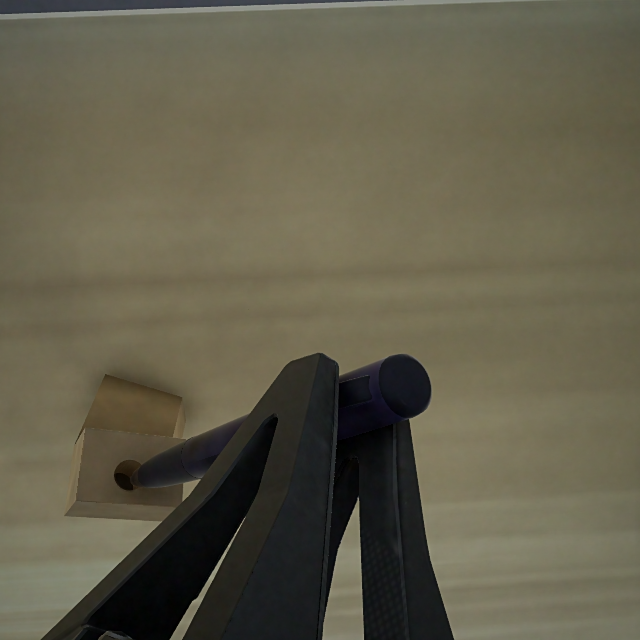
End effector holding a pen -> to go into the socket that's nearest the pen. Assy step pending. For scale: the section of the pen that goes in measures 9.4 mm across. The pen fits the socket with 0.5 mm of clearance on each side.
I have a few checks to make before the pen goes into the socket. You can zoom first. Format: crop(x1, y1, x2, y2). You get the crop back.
crop(80, 430, 180, 530)
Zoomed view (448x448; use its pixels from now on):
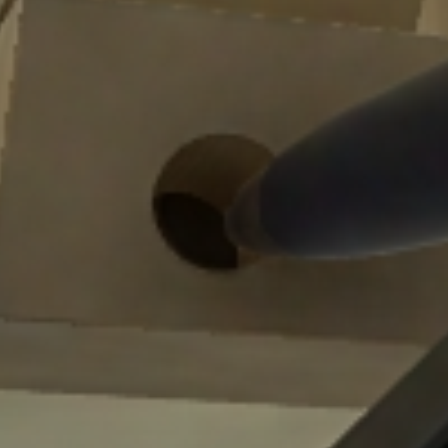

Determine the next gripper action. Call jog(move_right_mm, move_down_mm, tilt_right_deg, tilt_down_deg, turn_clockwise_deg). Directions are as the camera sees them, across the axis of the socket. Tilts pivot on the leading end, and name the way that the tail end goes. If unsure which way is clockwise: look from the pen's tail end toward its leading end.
jog(-1.9, -1.5, -9, -5, 0)
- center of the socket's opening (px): [223, 201]
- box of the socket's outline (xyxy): [152, 133, 293, 271]
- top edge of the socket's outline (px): [233, 133]
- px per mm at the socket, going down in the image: 13.1
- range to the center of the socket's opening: 23.5 cm
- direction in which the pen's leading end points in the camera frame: [-0.60, 0.32, 0.73]
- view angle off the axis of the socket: 20 deg

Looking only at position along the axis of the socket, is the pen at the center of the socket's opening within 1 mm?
yes
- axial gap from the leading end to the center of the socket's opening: 0.4 mm
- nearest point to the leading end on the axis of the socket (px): [225, 200]
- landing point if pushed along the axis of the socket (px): [246, 224]
